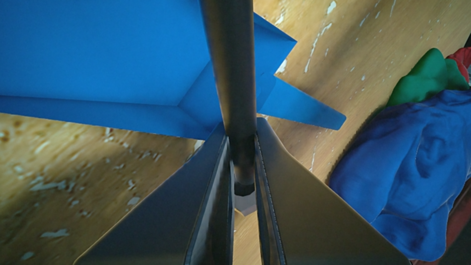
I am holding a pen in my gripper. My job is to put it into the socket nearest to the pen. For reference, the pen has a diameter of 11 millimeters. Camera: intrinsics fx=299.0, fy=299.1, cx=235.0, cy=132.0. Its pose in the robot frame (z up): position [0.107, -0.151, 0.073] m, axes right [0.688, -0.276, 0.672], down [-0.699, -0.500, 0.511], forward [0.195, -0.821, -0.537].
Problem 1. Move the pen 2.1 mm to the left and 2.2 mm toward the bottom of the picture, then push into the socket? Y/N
No. Tilt the pen's tail end 2.3 degrees to the left and 7.7 degrees toward the bottom of the picture, pivoting on its leading end. Then make that move, and slide it straight in.
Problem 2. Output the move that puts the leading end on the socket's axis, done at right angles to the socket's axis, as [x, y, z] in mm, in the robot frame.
[-3.0, 0.0, 0.0]
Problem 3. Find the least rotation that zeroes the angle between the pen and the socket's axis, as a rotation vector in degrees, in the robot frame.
[4, -2, 7]
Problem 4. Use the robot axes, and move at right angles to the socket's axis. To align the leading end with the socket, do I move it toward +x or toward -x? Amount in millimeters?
-x, 3.0 mm
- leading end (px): (246, 174)
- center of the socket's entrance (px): (242, 180)
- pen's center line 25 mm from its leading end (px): (243, 151)
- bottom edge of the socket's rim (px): (242, 196)
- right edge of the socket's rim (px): (258, 180)
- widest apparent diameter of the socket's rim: 32 px
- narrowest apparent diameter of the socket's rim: 30 px
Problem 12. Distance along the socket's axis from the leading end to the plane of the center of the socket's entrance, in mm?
Unclear when looking along the axis: roughly 0 to 14 mm. A look from the side would settle it.
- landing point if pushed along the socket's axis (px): (247, 175)
